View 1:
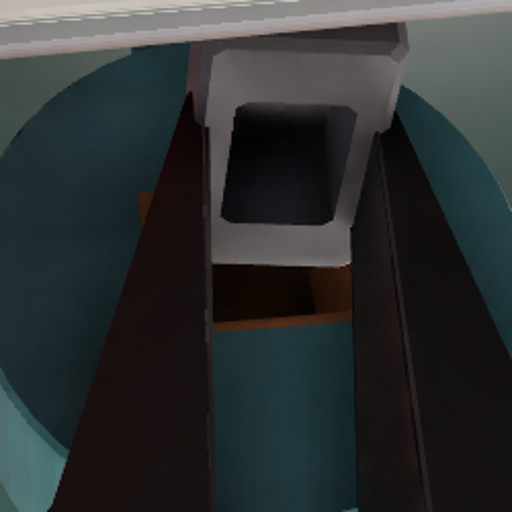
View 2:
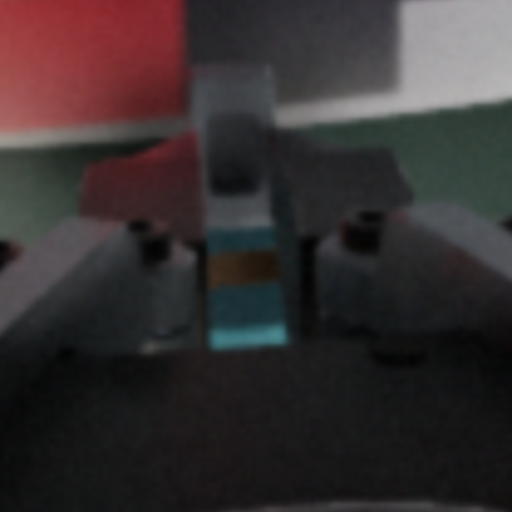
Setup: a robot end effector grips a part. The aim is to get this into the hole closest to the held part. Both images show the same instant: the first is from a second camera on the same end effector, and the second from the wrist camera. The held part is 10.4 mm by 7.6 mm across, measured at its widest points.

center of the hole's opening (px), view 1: (253, 255)
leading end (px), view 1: (264, 216)
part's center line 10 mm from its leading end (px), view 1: (283, 110)
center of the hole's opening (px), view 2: (235, 268)
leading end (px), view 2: (233, 219)
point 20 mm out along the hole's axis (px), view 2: (231, 124)
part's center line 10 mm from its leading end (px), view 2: (231, 144)
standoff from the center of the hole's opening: 8 mm
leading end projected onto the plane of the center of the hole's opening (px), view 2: (235, 274)
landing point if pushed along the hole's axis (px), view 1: (251, 280)
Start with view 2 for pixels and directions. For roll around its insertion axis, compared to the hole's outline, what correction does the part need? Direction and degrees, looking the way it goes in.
Counterclockwise 7.3°
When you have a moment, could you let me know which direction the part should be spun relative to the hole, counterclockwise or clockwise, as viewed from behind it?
Counterclockwise
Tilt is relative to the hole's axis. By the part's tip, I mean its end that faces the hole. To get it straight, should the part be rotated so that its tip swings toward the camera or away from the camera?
Away from the camera
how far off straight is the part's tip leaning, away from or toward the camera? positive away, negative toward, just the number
-4.4°
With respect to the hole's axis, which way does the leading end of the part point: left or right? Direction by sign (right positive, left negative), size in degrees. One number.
+0.2
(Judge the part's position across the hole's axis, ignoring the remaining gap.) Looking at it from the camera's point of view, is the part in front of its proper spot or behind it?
front
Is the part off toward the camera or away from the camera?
toward the camera
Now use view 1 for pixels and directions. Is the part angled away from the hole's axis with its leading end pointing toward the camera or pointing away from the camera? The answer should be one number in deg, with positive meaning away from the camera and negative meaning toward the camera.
-4.3
